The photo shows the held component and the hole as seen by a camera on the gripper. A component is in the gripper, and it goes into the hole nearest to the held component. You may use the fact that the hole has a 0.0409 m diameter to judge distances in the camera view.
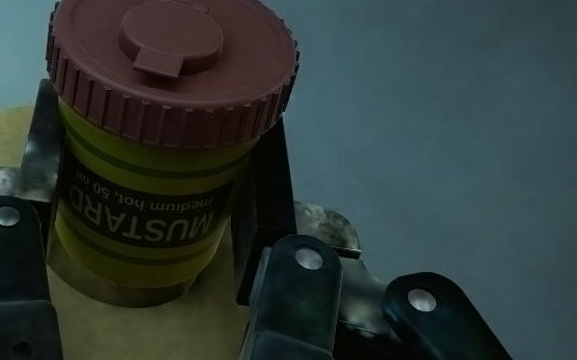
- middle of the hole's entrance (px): (117, 235)
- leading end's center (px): (135, 225)
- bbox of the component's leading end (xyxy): [54, 169, 217, 290]
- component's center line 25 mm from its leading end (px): (152, 143)
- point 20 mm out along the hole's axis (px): (141, 176)
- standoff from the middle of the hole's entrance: 6.9 mm
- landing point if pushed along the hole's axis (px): (128, 245)
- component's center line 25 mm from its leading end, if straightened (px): (167, 148)
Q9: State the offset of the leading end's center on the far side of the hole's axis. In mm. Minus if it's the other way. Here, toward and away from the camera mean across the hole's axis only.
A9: -1.6
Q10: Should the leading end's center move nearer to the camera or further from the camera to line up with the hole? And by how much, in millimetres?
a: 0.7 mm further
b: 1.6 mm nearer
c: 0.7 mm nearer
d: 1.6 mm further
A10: d
